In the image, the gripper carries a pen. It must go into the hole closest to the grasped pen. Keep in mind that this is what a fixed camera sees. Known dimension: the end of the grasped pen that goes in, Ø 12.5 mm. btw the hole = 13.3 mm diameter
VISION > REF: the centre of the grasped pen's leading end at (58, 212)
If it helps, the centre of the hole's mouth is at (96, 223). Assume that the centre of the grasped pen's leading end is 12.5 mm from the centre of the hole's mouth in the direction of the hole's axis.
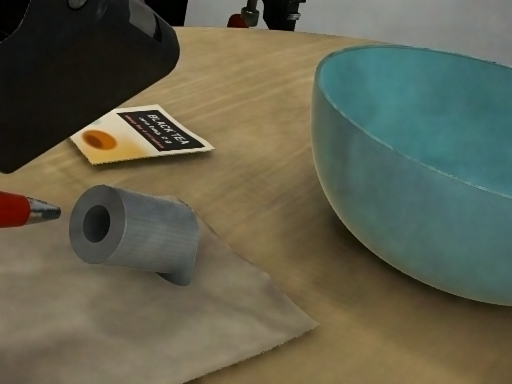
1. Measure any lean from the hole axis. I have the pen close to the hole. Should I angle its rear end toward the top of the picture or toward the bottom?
Top

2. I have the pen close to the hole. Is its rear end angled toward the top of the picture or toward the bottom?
Bottom

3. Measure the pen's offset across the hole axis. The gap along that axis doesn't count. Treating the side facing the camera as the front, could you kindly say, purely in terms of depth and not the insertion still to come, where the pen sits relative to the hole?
Behind it

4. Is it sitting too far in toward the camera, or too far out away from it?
Too far out away from it

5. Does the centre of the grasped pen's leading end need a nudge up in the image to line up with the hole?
No

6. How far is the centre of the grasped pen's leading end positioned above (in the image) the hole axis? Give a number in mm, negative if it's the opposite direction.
1.4
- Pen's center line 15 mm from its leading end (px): (20, 210)
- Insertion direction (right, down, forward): [0.56, 0.17, 0.81]
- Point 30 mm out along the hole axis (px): (27, 211)
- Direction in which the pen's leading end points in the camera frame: [0.60, 0.06, 0.80]
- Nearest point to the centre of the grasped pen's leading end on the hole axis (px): (69, 218)
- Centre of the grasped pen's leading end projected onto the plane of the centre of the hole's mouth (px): (85, 217)
